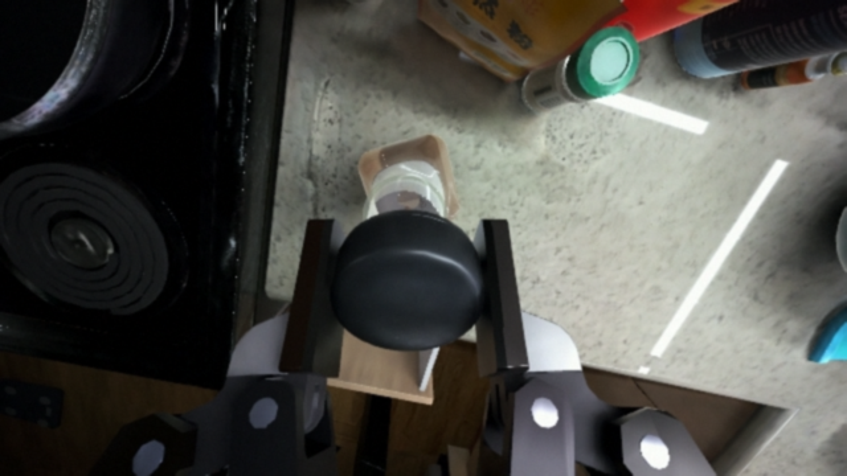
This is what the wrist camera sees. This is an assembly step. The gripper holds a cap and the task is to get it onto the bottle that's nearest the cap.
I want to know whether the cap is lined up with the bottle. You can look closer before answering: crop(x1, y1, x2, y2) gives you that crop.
crop(310, 150, 510, 350)
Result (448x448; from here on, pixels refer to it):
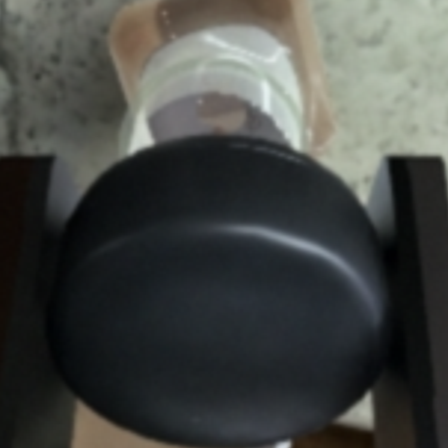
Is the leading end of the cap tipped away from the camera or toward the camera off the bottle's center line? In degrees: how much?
toward, 17 degrees
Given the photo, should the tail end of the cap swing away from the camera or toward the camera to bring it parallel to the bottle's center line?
toward
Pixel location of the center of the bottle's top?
(211, 177)
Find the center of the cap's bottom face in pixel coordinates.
(222, 261)
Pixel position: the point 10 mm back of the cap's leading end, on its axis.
(220, 319)
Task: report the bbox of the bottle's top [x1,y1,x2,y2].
[126, 94, 298, 254]
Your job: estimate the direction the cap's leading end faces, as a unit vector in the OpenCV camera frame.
[-0.01, -0.60, 0.80]
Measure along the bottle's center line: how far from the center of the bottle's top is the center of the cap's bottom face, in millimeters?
35 mm
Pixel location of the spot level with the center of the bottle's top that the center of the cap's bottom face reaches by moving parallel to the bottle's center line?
(228, 179)
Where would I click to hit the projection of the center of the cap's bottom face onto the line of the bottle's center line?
(200, 259)
